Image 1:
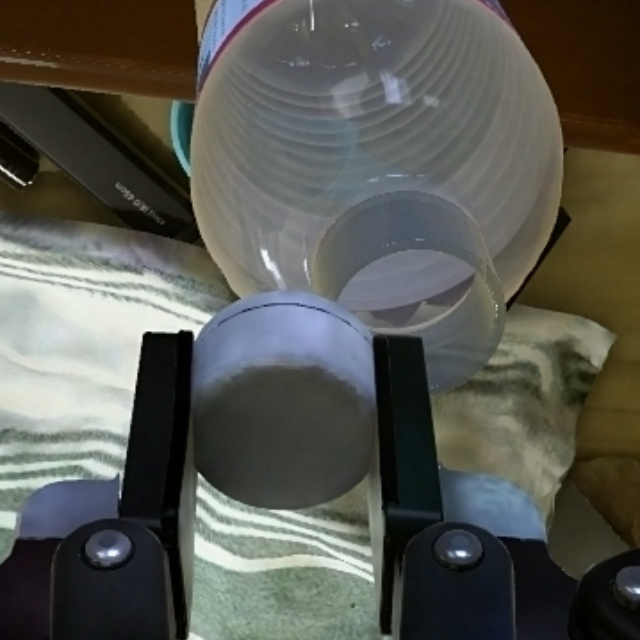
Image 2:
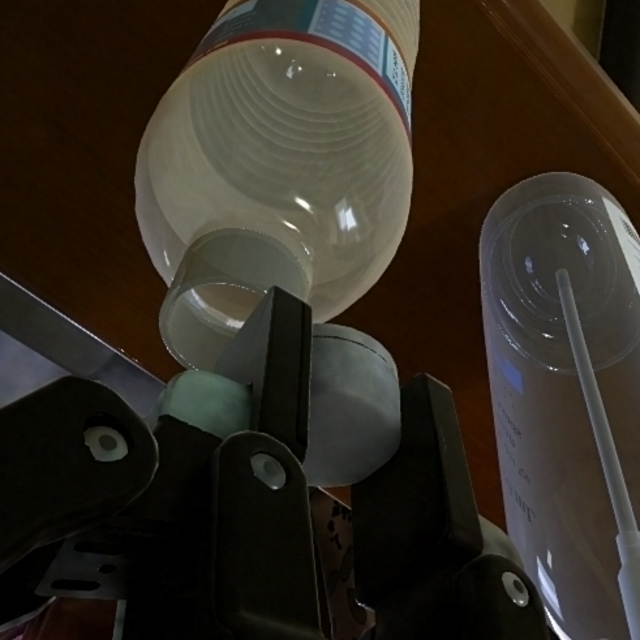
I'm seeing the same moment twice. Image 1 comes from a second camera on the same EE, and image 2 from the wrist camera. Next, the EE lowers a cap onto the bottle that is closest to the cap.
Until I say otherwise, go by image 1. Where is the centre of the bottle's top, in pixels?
(414, 324)
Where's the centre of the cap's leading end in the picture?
(285, 371)
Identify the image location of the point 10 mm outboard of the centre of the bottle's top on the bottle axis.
(423, 361)
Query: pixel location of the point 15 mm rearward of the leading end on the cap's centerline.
(283, 436)
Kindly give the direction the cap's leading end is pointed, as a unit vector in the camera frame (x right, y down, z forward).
[-0.02, -0.58, 0.81]
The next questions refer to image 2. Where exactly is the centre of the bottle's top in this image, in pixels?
(228, 335)
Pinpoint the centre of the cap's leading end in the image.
(323, 379)
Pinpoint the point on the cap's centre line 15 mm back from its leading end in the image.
(320, 441)
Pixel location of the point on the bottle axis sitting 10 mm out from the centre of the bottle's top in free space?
(216, 372)
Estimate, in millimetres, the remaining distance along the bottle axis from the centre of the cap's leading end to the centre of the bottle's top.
3.2 mm
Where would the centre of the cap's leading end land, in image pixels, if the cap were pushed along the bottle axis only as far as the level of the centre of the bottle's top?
(325, 367)
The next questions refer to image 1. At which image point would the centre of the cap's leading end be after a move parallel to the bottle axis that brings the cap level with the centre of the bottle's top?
(284, 359)
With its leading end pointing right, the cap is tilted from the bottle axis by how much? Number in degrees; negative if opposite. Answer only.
4
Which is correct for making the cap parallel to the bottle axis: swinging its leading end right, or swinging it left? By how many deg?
Left, 4°
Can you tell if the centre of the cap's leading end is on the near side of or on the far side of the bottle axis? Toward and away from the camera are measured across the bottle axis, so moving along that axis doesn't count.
Far side
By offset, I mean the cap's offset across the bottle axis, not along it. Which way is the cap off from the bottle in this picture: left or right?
left
